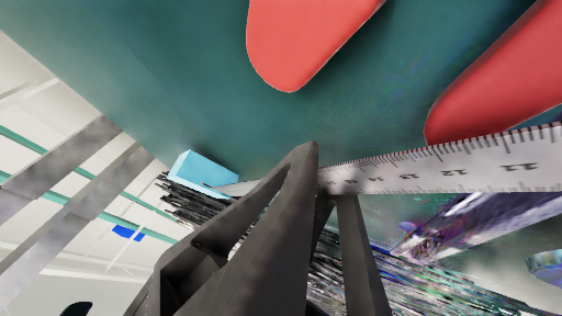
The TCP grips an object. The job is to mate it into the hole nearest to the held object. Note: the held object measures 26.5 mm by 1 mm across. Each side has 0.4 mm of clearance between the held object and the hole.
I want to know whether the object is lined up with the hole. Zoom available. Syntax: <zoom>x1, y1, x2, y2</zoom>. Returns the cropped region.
<zoom>180, 130, 290, 240</zoom>
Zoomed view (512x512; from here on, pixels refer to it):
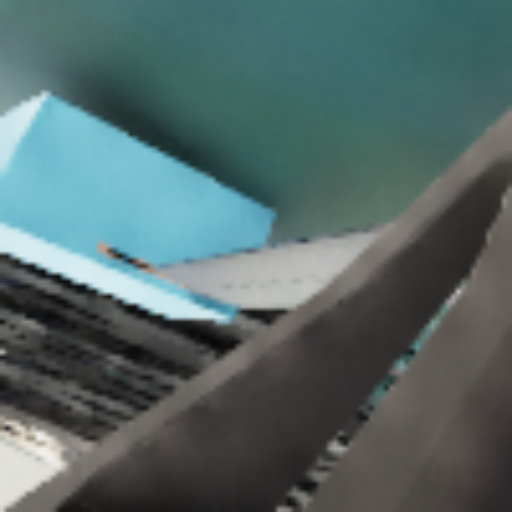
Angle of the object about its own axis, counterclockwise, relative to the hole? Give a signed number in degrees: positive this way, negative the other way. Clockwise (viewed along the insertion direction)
-1
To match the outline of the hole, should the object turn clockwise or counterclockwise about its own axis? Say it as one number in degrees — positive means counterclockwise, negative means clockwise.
1
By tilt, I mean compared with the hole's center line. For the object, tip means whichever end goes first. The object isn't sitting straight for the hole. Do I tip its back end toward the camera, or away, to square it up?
Away
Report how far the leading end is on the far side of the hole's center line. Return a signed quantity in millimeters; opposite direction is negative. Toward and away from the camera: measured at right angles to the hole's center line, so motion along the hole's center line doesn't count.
8.3
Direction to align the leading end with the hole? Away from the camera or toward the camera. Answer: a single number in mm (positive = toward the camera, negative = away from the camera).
8.3
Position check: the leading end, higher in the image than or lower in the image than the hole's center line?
lower
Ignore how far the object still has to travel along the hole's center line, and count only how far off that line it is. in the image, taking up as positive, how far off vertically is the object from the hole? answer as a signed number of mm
-4.8 mm
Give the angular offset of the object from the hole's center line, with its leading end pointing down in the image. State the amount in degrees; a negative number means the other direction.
1
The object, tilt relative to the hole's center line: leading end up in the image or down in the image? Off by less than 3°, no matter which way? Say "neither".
neither
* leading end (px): [191, 288]
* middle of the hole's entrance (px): [155, 271]
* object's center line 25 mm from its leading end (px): [221, 286]
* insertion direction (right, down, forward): [-0.71, 0.14, 0.69]
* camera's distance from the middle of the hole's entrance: 23.2 cm
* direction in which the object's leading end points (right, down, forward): [-0.57, 0.18, 0.80]
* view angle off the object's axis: 16°
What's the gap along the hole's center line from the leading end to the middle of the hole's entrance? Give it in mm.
Can't tell exactly from this far: about 0 to 13 mm. A closer look would settle it.
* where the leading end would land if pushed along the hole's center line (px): [184, 288]
